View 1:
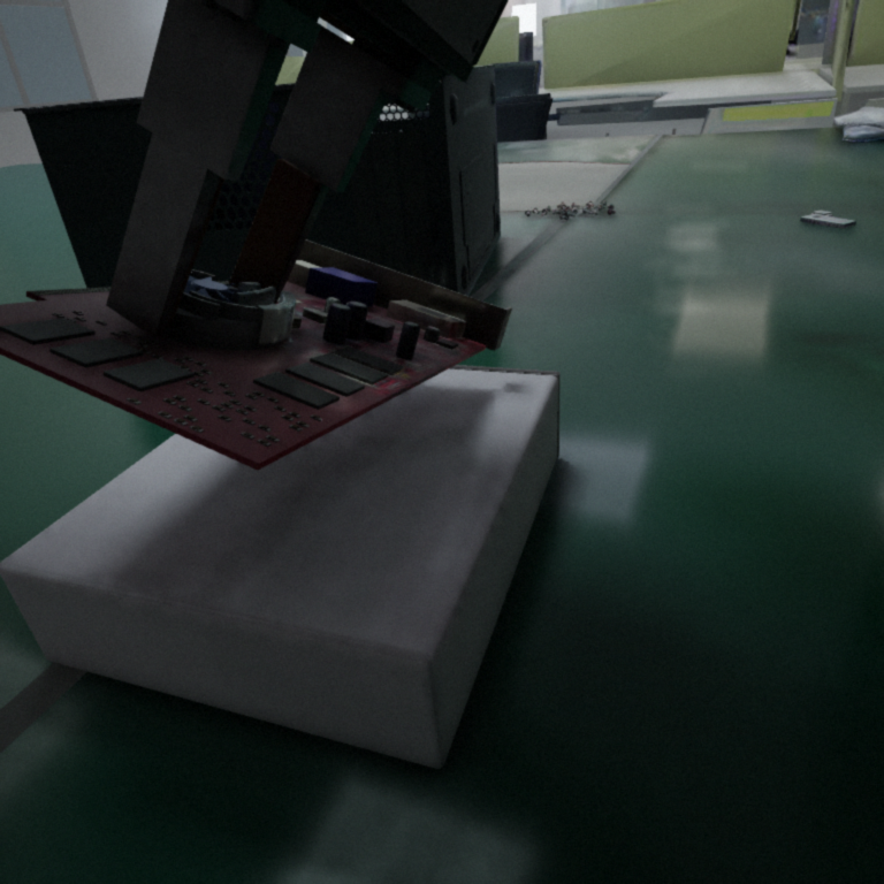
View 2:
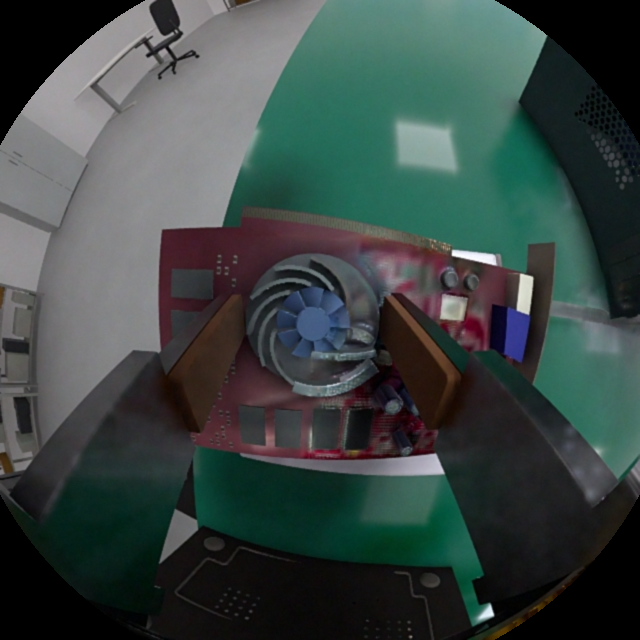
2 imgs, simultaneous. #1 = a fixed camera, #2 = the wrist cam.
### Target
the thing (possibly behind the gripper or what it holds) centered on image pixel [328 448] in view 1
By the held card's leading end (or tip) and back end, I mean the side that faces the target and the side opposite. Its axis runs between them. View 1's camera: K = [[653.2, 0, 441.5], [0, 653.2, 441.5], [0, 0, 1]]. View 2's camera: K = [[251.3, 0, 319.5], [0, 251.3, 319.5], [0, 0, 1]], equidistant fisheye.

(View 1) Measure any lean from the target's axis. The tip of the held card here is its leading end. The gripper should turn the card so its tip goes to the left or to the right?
So the tip goes to the right.
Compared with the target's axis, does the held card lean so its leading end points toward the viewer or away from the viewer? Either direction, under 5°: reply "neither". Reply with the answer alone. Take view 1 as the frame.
neither
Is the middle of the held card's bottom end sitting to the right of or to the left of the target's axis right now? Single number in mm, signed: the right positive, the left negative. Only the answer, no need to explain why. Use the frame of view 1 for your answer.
-8
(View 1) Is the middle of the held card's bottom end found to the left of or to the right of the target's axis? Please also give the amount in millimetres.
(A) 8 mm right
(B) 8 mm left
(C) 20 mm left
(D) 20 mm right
B
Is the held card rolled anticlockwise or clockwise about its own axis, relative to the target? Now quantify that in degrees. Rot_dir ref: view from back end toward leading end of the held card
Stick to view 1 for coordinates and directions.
Clockwise, 1°
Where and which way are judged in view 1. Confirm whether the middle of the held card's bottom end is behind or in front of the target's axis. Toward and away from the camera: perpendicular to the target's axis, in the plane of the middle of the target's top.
In front
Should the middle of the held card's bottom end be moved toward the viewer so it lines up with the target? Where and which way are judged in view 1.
No
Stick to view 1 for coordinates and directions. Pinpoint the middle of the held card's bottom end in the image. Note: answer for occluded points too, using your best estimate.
[282, 333]
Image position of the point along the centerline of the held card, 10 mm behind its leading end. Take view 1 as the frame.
[287, 305]
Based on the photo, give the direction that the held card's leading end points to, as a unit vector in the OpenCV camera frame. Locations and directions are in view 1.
[-0.26, 0.89, 0.38]
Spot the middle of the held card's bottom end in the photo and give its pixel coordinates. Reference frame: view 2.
[368, 356]
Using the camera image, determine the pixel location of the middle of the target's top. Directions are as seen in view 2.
[378, 362]
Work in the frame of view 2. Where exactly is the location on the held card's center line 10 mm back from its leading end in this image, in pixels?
[374, 365]
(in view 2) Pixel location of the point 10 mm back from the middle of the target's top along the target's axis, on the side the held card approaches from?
[379, 363]
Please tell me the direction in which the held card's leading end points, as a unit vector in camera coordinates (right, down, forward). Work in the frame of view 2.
[-0.04, -0.18, 0.98]
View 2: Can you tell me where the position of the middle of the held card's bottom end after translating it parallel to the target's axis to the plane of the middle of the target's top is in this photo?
[366, 354]
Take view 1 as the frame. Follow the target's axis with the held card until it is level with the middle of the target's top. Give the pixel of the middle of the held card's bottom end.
[309, 457]
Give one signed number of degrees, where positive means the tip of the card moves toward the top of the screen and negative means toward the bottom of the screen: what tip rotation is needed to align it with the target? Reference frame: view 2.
-17
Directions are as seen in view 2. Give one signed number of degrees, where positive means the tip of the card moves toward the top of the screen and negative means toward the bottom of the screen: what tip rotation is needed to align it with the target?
-17
